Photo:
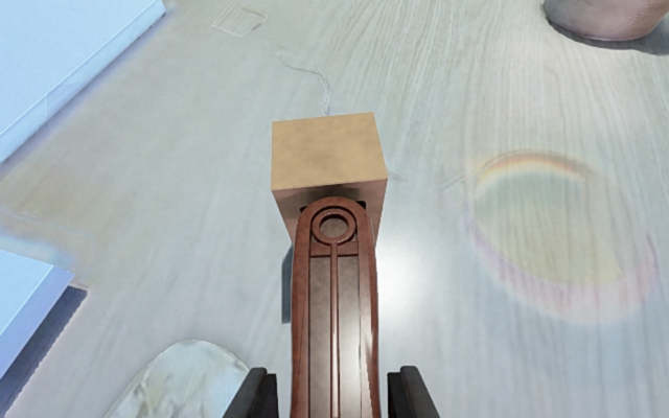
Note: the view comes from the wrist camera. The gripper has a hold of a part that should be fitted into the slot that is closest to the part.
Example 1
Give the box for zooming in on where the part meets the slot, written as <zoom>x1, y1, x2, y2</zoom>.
<zoom>110, 48, 480, 418</zoom>
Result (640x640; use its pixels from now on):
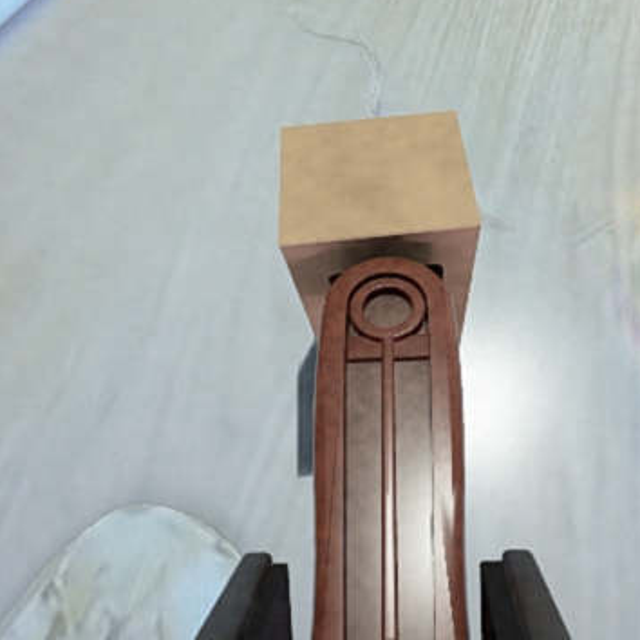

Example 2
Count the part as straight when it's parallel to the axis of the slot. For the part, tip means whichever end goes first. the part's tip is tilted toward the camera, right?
no

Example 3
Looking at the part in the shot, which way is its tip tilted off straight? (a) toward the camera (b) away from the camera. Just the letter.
b

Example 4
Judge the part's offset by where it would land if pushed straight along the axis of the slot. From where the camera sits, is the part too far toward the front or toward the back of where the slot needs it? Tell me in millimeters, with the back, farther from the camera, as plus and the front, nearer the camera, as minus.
-13.5 mm

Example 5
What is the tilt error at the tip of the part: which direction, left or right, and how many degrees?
Right, 4°

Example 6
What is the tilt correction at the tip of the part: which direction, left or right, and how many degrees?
Left, 4°

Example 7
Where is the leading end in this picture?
[387, 267]

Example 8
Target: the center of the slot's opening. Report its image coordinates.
[386, 281]

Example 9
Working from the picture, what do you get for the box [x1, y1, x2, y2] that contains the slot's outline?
[327, 263, 444, 297]

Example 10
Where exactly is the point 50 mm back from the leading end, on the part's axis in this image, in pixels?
[389, 490]

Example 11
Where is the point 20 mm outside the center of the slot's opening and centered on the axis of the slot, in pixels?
[394, 352]

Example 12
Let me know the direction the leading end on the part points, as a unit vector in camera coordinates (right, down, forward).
[-0.01, -0.78, 0.62]

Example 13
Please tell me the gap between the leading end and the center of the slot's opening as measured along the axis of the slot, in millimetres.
4.6 mm

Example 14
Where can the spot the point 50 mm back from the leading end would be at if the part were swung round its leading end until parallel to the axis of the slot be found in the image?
[411, 498]

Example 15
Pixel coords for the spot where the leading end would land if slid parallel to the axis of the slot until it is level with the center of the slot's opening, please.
[386, 251]
